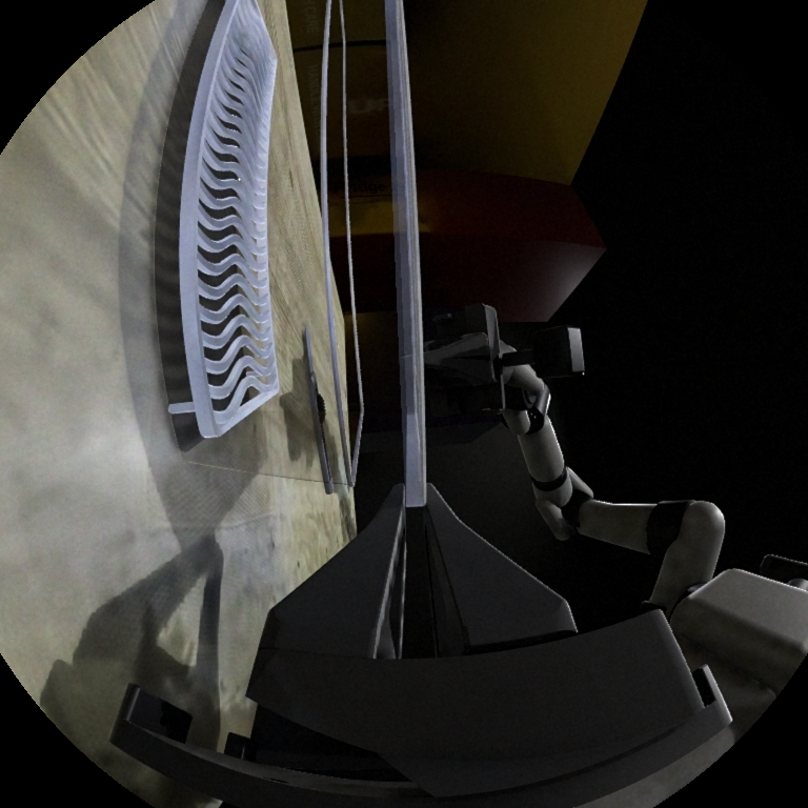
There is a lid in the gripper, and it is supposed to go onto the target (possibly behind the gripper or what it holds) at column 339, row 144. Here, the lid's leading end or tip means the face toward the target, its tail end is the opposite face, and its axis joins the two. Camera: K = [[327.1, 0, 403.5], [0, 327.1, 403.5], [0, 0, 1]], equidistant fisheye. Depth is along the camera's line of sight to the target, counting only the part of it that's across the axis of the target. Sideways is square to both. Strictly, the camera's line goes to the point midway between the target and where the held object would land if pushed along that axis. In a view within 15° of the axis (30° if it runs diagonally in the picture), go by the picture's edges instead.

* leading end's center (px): (393, 138)
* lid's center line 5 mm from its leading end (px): (404, 138)
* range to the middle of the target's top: 16.7 cm
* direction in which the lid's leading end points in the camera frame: [-1.00, 0.04, 0.02]
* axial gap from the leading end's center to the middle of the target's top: 25 mm
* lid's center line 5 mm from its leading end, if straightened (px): (404, 138)
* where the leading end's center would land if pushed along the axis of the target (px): (338, 142)
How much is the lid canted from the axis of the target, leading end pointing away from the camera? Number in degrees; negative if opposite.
5
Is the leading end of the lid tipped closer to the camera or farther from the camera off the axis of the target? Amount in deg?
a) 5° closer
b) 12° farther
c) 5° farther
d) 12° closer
c
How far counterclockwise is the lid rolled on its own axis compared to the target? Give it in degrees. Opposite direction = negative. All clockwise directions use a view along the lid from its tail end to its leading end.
1
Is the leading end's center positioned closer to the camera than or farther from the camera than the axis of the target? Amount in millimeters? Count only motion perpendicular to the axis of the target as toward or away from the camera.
Can't tell exactly from this view: somewhere between 16 mm closer and 13 mm farther. I'd look again from closer, or from another side.
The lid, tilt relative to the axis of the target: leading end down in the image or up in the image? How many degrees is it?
2° down
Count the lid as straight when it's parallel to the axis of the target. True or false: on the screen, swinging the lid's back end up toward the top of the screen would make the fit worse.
True
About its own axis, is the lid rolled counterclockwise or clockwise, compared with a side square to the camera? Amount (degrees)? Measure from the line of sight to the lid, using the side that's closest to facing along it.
32° clockwise
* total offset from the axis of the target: 4 mm
